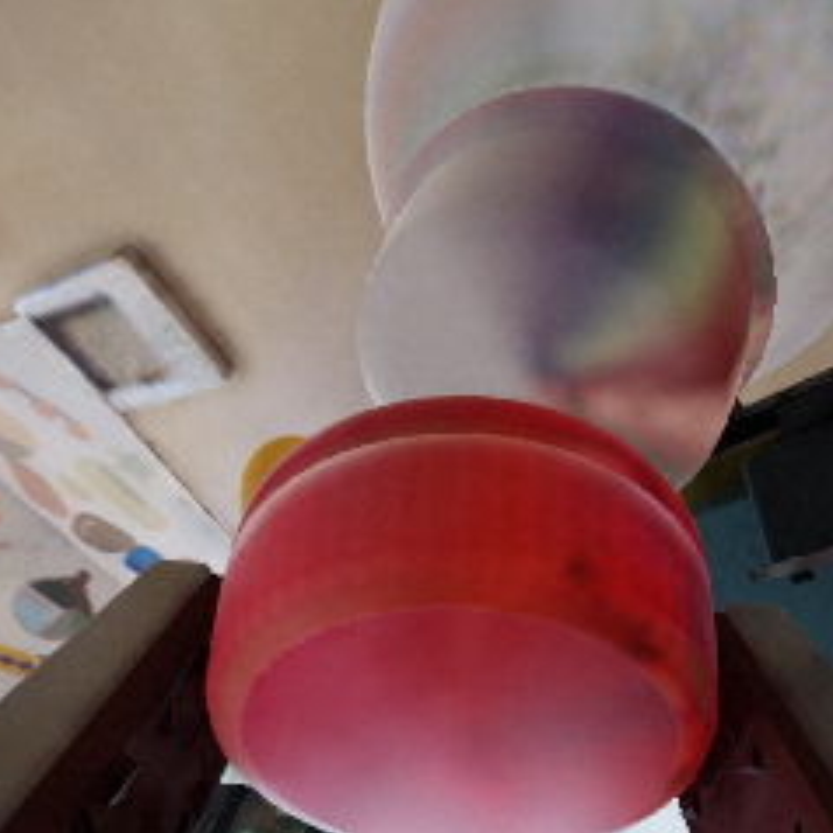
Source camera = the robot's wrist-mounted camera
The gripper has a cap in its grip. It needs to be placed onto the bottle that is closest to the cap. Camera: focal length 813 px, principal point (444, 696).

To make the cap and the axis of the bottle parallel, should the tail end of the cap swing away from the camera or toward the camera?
away

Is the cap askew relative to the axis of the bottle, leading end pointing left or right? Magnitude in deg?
left, 13°

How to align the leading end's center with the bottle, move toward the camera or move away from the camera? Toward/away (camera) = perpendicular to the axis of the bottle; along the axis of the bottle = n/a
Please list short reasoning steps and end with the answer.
Leading end at (466, 597), bottle at (531, 395)
Gap along the axis ≈ 20.3 mm
Pushed straight on, it lands at (530, 435)
Its miss has a component of 36.6 px away from the camera
Scale that way ≈ 7.55 px/mm
Offset = 36.6 / 7.55 = 4.8 mm
Final answer: toward

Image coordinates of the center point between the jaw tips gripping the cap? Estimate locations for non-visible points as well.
(460, 672)

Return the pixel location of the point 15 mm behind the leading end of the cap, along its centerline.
(458, 733)

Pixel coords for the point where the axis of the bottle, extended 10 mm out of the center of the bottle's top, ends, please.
(499, 473)

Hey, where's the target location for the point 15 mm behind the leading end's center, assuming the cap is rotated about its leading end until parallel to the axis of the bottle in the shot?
(408, 742)
